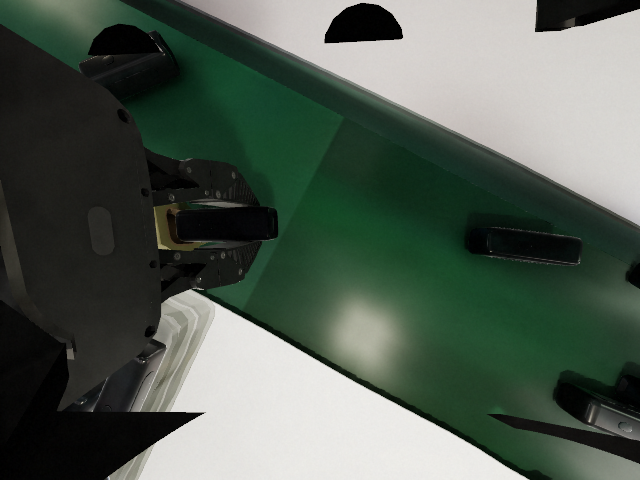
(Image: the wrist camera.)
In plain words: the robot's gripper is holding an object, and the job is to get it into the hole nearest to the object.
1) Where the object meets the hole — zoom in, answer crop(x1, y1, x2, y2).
crop(140, 130, 300, 290)
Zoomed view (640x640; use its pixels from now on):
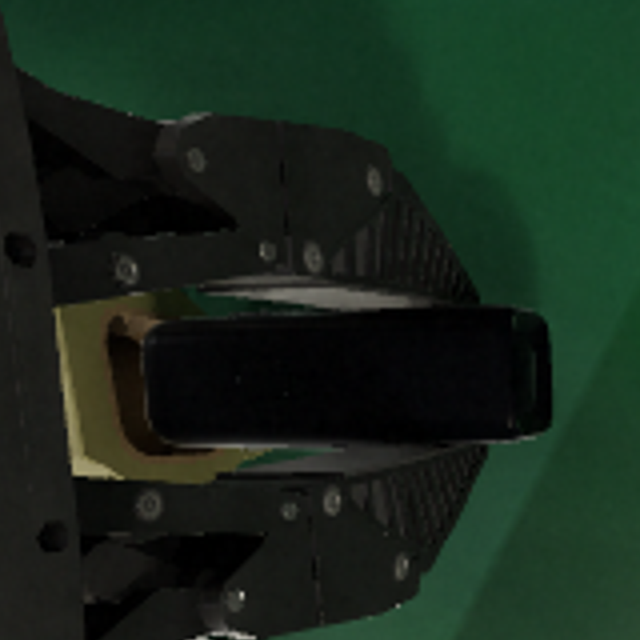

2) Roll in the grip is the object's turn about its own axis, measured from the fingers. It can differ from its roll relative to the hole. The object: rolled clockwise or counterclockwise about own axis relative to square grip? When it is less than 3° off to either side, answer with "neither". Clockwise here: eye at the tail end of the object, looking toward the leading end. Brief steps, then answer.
Across its leading end, its midline runs from [183, 328] to [191, 437]
Square in the fingers, that would run from [182, 328] to [192, 437]
So it's rolled about 1° clockwise
So: neither

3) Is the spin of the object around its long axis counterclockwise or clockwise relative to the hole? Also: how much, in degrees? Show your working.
Across its leading end, its midline runs from [183, 328] to [191, 437]
Matched to the hole, that would run from [185, 329] to [189, 437]
So it's rolled about 3° counterclockwise
So: counterclockwise, 3°

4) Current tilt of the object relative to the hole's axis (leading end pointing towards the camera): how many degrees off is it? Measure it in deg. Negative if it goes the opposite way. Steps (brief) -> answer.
If it were straight, the object would be seen about 56° from end-on
It's seen about 46° from end-on
Its tail end leans 56 - 46 = 10° towards the camera, so its leading end points away from the camera
So: -10

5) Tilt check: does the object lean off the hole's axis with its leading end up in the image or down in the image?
up

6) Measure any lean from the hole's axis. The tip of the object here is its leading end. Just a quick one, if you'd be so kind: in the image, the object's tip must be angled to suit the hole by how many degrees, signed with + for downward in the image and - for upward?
+7°

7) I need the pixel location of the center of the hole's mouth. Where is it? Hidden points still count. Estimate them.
[168, 387]

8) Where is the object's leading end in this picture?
[187, 383]

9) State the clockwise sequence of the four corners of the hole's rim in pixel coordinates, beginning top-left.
[100, 308], [204, 328], [226, 453], [126, 457]

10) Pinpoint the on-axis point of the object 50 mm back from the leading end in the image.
[361, 378]

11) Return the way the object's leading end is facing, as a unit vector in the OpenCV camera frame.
[-0.98, 0.01, 0.18]

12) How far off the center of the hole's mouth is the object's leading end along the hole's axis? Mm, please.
5.0 mm

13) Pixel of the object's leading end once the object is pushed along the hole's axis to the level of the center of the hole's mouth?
[168, 386]

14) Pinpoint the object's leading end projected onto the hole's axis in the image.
[187, 384]
